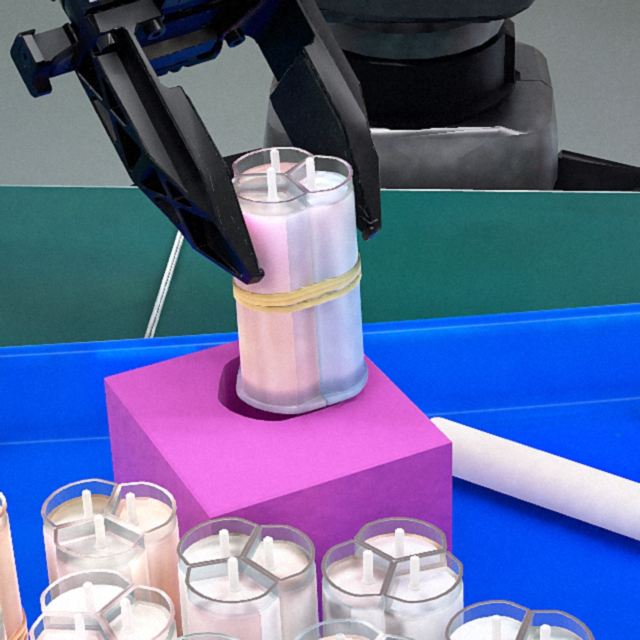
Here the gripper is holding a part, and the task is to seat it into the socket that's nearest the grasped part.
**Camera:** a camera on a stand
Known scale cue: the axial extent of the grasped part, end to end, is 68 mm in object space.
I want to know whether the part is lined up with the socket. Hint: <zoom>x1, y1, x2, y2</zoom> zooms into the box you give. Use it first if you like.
<zoom>140, 80, 510, 450</zoom>
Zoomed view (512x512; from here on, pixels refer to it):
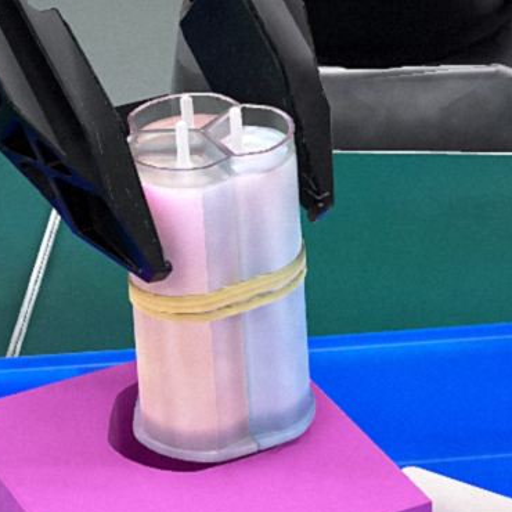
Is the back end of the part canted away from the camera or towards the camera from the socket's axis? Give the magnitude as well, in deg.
Away, 1 deg
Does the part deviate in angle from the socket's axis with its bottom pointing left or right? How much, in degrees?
Right, 1 deg
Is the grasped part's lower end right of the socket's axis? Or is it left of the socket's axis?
Right
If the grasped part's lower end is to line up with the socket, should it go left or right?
Left
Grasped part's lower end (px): (221, 411)
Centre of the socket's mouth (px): (197, 418)
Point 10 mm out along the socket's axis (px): (195, 377)
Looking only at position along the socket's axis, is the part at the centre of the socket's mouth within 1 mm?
Yes
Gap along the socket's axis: 0.8 mm
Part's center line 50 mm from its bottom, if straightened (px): (211, 195)
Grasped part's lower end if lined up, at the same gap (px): (196, 415)
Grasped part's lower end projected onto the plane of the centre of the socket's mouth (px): (221, 415)
